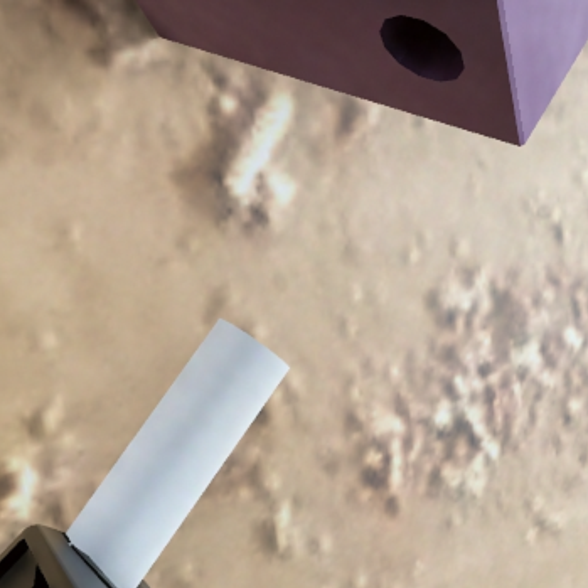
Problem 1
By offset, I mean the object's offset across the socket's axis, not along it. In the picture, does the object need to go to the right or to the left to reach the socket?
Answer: It needs to go to the left.
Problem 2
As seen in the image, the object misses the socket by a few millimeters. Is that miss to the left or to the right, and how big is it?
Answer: To the right, 1.8 mm
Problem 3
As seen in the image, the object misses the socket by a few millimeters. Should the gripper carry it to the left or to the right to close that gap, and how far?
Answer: To the left, 1.8 mm
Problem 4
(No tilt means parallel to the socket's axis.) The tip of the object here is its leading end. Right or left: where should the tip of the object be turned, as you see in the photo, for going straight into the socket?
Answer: left
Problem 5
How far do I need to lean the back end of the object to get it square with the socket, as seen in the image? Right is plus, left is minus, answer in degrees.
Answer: 3°
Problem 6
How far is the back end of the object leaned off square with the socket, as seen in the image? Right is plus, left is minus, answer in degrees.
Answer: -3°
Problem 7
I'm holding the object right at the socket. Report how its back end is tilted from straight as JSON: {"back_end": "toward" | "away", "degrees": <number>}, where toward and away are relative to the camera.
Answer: {"back_end": "away", "degrees": 3}
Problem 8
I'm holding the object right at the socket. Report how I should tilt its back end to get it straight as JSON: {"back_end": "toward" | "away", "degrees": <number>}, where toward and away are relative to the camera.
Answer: {"back_end": "toward", "degrees": 3}
